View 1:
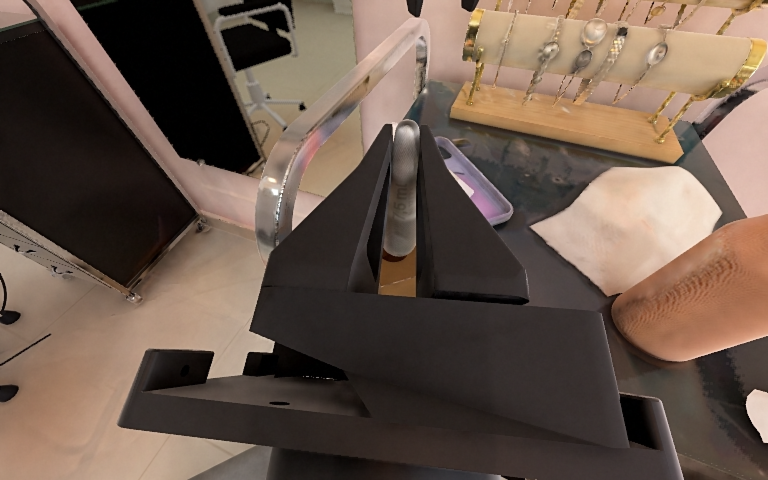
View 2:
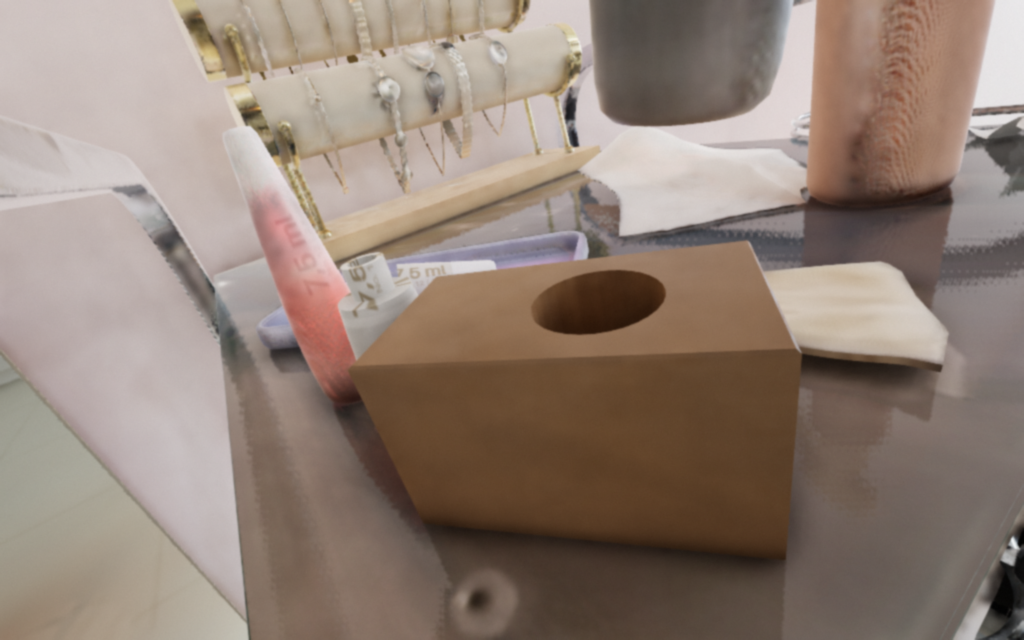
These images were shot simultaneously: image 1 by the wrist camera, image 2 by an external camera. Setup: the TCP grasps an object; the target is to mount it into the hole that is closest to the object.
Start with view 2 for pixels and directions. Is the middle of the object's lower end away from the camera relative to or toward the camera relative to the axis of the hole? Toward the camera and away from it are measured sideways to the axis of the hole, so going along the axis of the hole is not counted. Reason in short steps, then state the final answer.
View 2: leading end at (679, 112), hole at (595, 298)
View 1: leading end at (398, 243), hole at (393, 248)
Let g be the gap along the axis, d the offset away from view 2's camera, and s the offset to the right in view 2
s ≈ 15.5 mm
In view 2 it looks 22.9 mm out along the axis: 0.89 g + 0.45 d - 0.05 s = 22.9
In view 1 it looks 3.3 mm across the axis (right is positive): 0.9 d + 0.44 s = 3.3
Solving: g = 28.6 mm, d = -3.9 mm
Final answer: toward

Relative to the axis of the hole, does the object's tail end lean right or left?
right

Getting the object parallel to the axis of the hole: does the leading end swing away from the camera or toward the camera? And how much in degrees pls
3° toward
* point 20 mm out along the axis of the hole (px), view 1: (393, 232)
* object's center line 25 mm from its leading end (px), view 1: (400, 221)
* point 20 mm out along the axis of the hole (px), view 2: (577, 188)
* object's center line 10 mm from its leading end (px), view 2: (685, 24)
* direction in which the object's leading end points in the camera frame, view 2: [0.13, 0.84, 0.53]
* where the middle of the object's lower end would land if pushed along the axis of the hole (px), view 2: (689, 297)
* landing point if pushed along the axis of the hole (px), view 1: (397, 266)
